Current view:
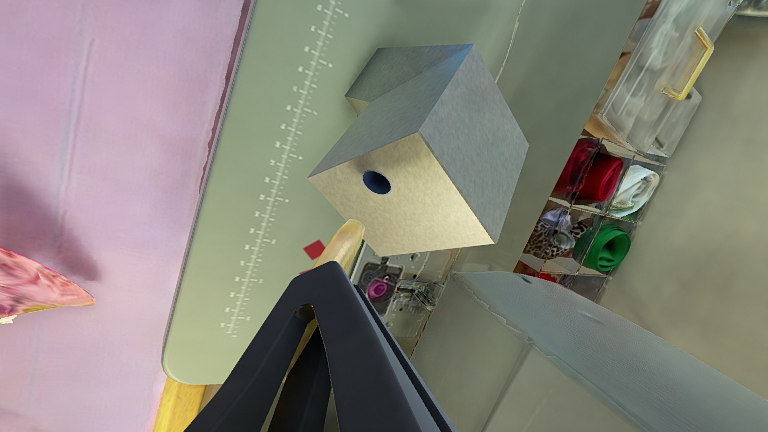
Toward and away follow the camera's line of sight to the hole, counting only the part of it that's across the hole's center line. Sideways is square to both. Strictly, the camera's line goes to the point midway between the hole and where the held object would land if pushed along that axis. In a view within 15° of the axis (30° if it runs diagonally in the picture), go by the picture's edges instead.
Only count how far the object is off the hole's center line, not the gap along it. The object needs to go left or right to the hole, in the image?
Left
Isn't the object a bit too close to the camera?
No
